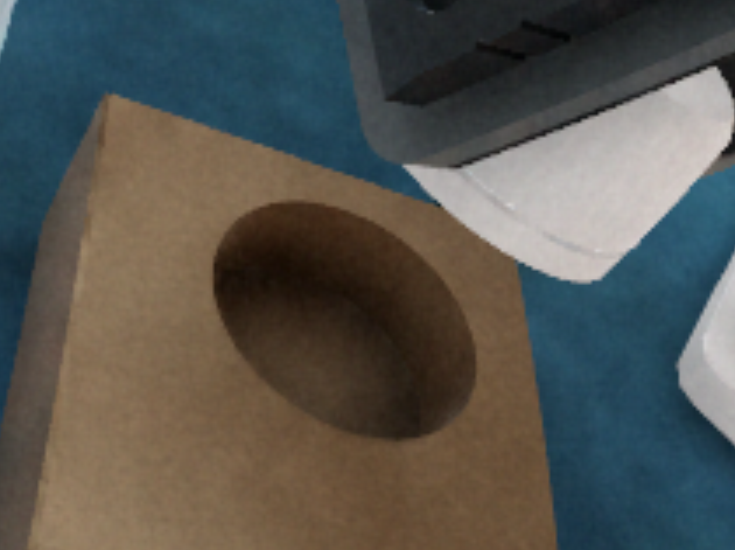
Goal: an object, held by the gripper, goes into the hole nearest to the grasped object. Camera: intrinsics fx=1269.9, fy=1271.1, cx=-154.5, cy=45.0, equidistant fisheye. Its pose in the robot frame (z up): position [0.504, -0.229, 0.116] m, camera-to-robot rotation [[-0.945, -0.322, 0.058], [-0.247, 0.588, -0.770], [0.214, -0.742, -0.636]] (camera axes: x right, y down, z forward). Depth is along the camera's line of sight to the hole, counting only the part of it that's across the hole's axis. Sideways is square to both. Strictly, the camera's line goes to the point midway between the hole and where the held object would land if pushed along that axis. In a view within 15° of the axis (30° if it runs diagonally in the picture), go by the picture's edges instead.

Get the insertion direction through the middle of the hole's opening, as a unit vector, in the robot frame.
[0.00, 0.00, -1.00]
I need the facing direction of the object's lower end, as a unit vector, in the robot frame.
[0.17, 0.09, -0.98]
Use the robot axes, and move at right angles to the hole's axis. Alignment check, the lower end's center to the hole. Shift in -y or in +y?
-y
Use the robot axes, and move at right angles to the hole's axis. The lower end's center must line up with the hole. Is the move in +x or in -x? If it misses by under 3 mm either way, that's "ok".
ok
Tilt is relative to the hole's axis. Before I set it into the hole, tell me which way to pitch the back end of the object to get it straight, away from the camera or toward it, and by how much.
Toward the camera by 9°
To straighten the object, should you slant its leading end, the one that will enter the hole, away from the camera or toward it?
away
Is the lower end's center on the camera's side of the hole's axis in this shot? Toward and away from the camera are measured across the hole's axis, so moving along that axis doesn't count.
yes
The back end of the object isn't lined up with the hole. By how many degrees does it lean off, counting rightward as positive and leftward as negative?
+6°
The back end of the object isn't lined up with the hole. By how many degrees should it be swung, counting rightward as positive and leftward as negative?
-6°
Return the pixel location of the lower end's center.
[484, 161]
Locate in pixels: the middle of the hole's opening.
[349, 314]
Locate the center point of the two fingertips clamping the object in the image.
[550, 58]
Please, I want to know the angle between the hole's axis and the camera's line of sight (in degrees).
50°
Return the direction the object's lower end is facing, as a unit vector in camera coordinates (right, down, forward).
[-0.39, 0.72, 0.57]
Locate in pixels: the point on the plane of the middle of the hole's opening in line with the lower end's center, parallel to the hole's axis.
[356, 330]
